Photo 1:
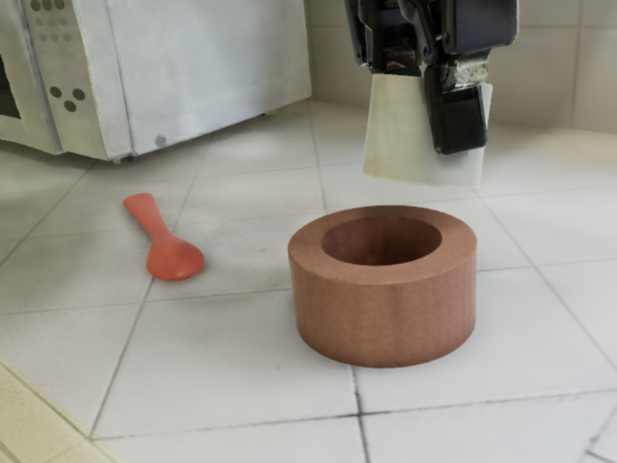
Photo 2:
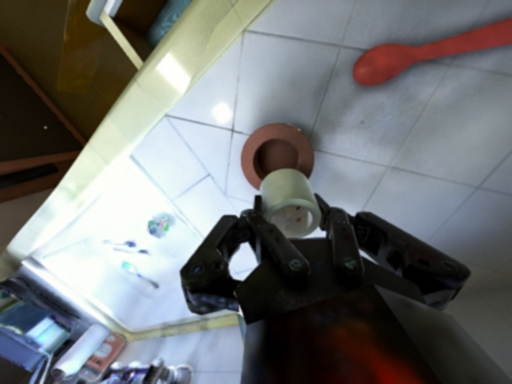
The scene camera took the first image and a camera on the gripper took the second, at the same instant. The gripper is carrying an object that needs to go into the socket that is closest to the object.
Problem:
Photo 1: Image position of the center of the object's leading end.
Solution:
(419, 180)
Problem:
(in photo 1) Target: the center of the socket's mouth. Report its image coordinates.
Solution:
(380, 238)
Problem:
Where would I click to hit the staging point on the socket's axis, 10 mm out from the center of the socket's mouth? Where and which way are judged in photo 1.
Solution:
(379, 219)
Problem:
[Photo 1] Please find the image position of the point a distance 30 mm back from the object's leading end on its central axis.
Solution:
(427, 118)
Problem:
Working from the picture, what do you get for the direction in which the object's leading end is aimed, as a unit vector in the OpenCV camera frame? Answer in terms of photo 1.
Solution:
[-0.10, 0.98, 0.17]
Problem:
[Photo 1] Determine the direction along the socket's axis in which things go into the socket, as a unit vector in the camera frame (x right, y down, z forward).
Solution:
[0.09, 0.91, 0.39]
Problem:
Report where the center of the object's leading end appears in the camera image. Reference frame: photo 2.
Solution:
(284, 190)
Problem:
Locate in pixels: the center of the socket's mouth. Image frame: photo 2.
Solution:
(275, 163)
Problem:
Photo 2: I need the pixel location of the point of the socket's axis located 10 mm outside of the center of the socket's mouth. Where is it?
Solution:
(275, 165)
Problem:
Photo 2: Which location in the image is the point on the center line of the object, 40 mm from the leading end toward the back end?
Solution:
(289, 215)
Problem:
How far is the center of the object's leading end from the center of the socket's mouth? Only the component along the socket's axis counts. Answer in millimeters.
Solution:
21.3 mm
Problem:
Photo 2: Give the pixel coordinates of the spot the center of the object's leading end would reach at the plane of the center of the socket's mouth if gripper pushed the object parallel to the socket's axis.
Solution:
(284, 183)
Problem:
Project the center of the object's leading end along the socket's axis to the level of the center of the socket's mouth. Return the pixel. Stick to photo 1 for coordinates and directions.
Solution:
(420, 220)
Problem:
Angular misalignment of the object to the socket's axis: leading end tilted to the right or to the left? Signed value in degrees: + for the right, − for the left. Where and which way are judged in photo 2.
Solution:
-12
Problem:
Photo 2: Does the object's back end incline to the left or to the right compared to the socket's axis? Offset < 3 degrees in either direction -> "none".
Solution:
right
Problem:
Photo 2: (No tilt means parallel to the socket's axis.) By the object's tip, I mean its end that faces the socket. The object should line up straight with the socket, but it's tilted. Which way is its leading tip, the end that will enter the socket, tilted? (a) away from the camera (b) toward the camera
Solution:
b
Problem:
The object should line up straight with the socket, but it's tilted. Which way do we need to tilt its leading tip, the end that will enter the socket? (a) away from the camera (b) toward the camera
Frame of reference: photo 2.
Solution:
a
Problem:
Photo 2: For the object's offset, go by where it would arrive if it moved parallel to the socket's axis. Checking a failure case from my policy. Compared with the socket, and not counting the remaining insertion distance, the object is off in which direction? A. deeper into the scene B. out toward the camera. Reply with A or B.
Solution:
A
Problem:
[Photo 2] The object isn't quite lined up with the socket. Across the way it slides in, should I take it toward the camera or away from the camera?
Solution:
toward
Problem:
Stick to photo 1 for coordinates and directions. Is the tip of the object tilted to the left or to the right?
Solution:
The tip is tilted to the left.
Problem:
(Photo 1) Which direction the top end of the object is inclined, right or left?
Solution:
It is inclined to the right.
